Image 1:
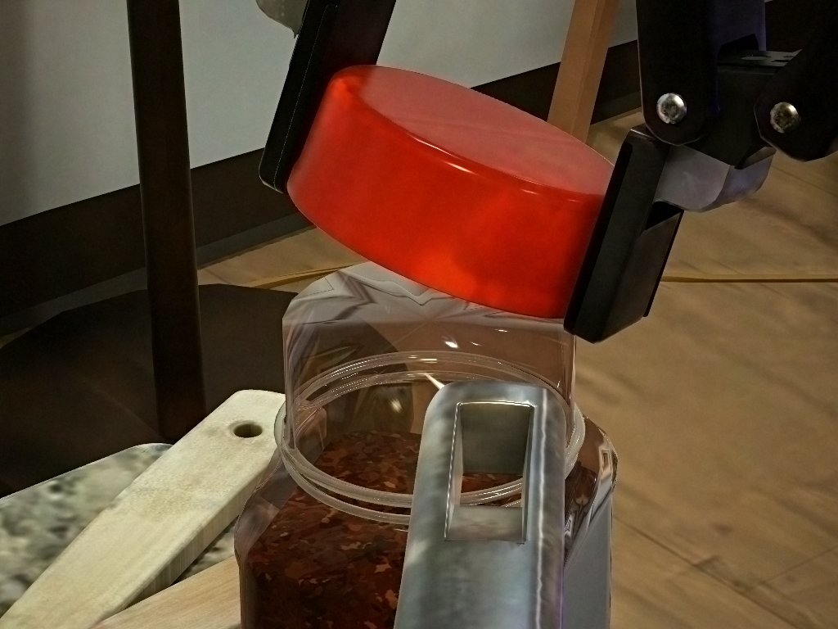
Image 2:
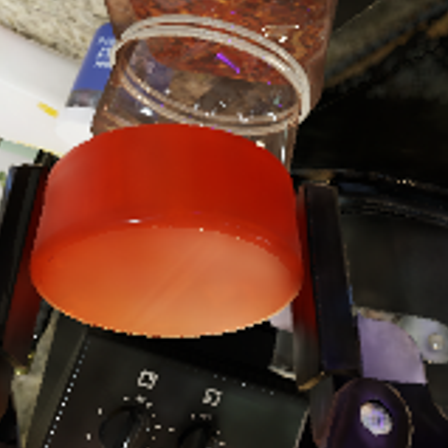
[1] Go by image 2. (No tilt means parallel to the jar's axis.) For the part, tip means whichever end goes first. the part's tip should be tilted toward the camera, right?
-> yes

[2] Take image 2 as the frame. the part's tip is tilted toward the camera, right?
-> no

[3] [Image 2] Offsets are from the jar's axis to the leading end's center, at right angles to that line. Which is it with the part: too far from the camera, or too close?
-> Too close to the camera, 4.6 mm.

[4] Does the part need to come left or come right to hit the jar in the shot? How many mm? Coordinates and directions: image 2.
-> Right, 1.0 mm

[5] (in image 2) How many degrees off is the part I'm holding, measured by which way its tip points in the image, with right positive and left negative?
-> -12°

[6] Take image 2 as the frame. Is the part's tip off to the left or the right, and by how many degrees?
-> The left, 12°

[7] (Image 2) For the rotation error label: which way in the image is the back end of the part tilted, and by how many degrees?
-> Right, 12°
